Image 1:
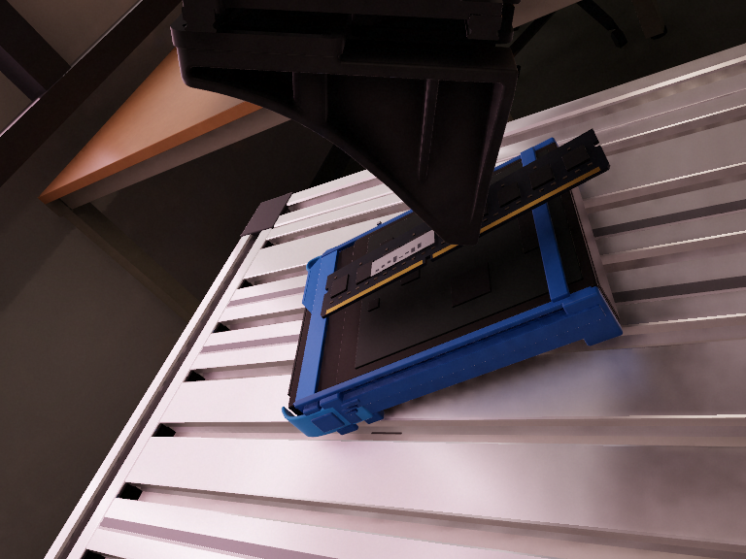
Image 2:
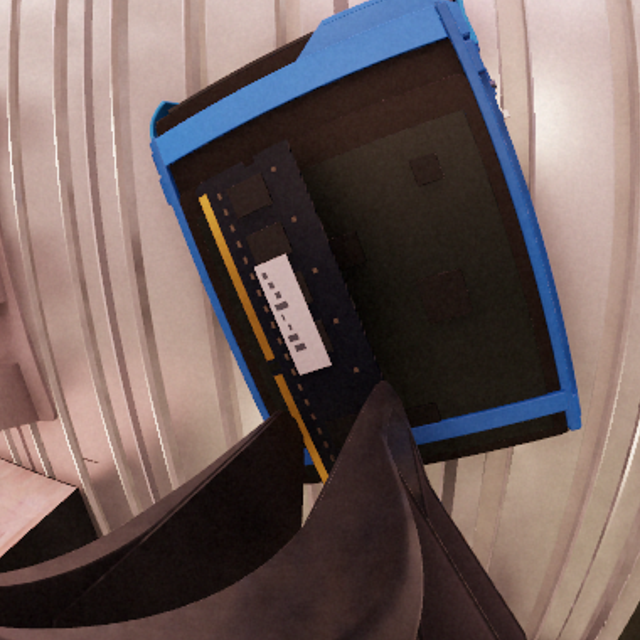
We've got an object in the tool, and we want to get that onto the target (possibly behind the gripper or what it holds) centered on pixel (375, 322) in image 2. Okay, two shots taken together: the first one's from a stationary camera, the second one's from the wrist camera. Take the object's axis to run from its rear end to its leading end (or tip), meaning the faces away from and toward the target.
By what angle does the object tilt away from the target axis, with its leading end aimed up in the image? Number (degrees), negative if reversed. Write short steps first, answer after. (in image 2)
Leading end at (332, 383)
10 mm back along its center line: (322, 397)
If it were straight, that would be at (321, 398)
The difference has a component of 1.9 px up in the image
At about 3.31 px/mm, that's 1.9 / 3.31 = 0.6 mm
Its rear end leans asin(0.6 / 10) = 3° that way, so its leading end points down in the image
Answer: -3
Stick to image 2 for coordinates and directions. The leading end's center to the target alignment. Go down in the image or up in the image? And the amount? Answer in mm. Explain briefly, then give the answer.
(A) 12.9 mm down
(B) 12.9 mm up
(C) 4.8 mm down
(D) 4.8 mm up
Leading end at (332, 383), target at (375, 322)
Gap along the axis ≈ 19.2 mm
Pushed straight on, it lands at (348, 358)
Its miss has a component of 38.4 px down in the image
Scale that way ≈ 2.97 px/mm
Offset = 38.4 / 2.97 = 12.9 mm
Answer: B
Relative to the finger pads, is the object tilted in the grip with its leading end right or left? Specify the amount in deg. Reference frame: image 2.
Hard to tell from this view: somewhere between 11° left and 21° right. A closer look or another angle would help.
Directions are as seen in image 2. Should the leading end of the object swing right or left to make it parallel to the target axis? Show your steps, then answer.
Leading end at (332, 383)
10 mm back along its center line: (322, 397)
If it were straight, that would be at (321, 398)
The difference has a component of 1.0 px right
At about 3.62 px/mm, that's 1.0 / 3.62 = 0.3 mm
Its rear end leans asin(0.3 / 10) = 2° that way, so its leading end points left
Answer: Right
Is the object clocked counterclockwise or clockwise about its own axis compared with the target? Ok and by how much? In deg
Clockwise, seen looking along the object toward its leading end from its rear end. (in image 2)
Counterclockwise, 2°
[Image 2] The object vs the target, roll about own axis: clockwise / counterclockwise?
Counterclockwise
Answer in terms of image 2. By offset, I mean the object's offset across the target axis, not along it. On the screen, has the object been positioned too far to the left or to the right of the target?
It has been positioned too far to the left.
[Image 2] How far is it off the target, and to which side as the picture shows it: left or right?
8.6 mm to the left
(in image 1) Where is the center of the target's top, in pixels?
(454, 252)
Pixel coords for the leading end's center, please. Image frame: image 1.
(451, 232)
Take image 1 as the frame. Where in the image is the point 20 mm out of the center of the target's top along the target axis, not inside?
(431, 222)
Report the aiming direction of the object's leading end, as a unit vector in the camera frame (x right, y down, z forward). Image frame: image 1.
[0.59, 0.65, 0.48]
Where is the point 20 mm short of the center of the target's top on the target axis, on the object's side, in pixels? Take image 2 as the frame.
(361, 344)
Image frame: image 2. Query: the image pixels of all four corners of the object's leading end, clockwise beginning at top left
(198, 187), (288, 140), (449, 547), (365, 561)
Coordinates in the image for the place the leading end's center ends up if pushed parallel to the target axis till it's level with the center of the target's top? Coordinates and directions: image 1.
(473, 262)
